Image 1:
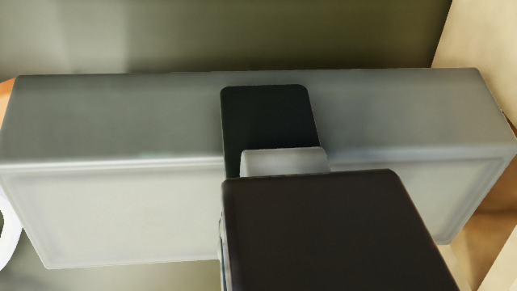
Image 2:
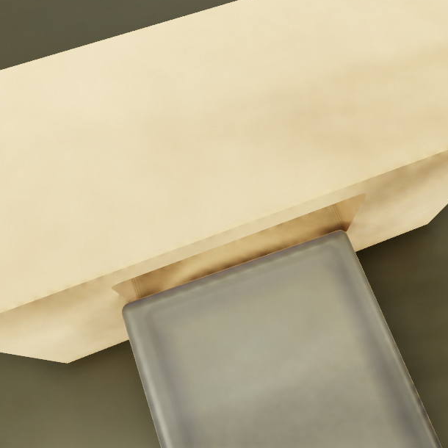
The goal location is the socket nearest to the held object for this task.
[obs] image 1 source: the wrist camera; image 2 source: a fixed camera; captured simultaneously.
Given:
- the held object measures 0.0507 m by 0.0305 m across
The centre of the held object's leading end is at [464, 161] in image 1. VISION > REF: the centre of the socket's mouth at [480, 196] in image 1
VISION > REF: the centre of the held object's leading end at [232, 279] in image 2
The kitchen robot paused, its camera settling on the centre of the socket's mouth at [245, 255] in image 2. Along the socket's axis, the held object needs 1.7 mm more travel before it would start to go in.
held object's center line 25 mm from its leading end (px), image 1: [385, 164]
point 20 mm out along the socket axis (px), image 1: [415, 200]
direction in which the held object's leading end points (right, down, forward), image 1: [0.99, -0.03, 0.12]
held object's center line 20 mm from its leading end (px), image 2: [262, 363]
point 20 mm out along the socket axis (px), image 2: [279, 345]
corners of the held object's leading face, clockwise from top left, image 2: [118, 303], [346, 225], [314, 261], [126, 328]
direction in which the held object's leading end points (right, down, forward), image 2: [-0.37, -0.87, 0.32]
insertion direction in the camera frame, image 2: [-0.37, -0.87, 0.32]
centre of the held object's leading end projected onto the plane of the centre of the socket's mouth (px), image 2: [229, 272]
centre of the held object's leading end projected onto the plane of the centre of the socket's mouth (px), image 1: [469, 161]

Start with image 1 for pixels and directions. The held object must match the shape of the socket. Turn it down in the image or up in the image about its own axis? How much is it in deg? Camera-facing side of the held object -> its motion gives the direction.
up, 9°

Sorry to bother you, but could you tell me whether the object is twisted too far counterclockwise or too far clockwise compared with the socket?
Clockwise

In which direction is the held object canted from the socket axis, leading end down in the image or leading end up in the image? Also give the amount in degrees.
0°

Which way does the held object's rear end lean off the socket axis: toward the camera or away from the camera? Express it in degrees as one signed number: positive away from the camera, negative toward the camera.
0

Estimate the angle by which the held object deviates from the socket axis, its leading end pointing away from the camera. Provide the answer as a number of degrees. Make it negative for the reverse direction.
0

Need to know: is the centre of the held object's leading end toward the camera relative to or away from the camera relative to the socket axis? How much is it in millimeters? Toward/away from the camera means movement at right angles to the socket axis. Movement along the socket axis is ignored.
away, 4.4 mm
